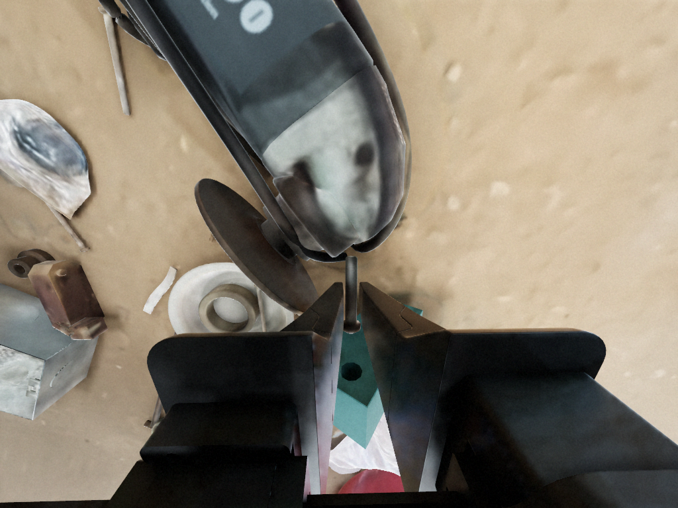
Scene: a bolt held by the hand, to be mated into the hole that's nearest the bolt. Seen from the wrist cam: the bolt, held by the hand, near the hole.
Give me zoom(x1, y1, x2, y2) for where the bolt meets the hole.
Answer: zoom(250, 220, 450, 420)
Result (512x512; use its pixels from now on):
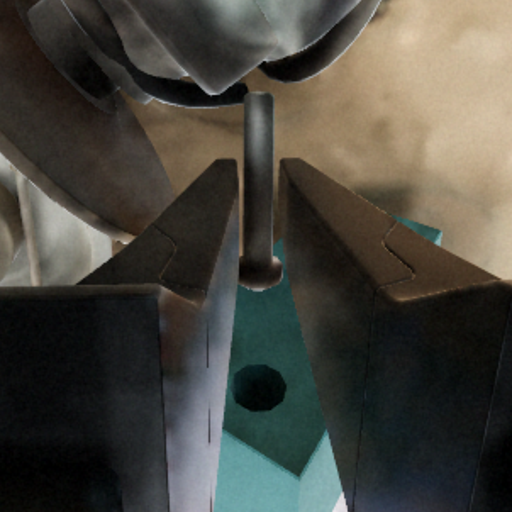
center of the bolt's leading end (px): (257, 283)
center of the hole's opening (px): (258, 386)
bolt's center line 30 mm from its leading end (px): (258, 138)
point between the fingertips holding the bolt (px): (253, 183)
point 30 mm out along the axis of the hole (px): (258, 279)
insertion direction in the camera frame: [0.01, 0.94, 0.34]
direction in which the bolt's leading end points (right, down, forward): [0.00, 0.99, 0.14]
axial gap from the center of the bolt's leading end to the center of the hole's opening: 32.1 mm
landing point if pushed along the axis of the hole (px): (257, 401)
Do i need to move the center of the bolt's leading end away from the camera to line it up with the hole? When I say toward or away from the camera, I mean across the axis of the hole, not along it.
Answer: yes
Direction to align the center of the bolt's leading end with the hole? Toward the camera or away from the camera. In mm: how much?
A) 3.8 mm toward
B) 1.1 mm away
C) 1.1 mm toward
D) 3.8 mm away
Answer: D
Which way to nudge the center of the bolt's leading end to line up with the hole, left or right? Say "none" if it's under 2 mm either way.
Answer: none
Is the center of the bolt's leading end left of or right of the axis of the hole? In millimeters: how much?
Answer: left, 0.3 mm
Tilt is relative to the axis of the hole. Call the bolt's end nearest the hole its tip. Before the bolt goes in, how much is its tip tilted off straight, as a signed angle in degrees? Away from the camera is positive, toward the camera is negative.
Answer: -12°
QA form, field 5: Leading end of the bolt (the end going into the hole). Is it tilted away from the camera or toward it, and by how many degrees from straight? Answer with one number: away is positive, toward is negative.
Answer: -12°
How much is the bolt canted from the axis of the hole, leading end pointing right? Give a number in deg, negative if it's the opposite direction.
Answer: 0
